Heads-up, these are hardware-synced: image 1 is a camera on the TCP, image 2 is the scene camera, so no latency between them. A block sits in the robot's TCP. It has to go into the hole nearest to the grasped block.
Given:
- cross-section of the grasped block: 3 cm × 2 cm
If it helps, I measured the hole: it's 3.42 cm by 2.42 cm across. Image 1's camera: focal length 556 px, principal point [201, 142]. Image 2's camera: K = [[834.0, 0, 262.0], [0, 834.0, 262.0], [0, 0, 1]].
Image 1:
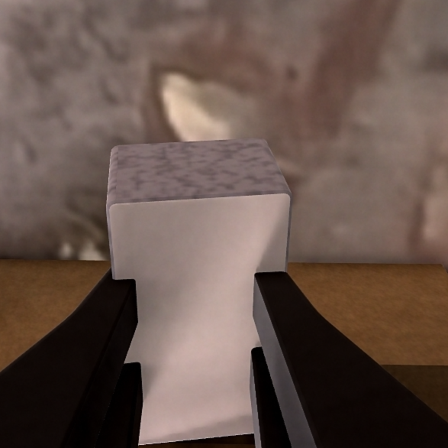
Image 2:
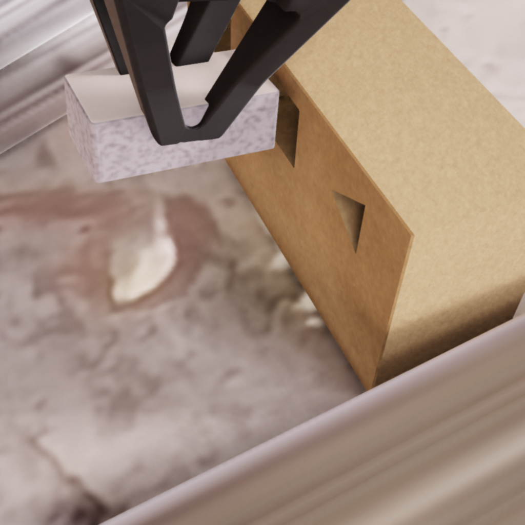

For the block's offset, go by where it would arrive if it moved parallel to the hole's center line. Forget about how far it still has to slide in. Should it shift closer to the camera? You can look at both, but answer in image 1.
No
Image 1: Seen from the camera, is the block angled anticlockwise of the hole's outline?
Yes
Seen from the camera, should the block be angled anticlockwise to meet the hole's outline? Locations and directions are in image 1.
No
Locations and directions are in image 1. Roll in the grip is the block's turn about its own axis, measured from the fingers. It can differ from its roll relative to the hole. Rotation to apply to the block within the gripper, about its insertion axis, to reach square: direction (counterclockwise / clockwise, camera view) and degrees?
clockwise, 6°
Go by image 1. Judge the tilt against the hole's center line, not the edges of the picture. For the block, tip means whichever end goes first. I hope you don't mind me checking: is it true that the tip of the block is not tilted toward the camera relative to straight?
Yes
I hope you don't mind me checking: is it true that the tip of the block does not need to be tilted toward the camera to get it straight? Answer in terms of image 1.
No
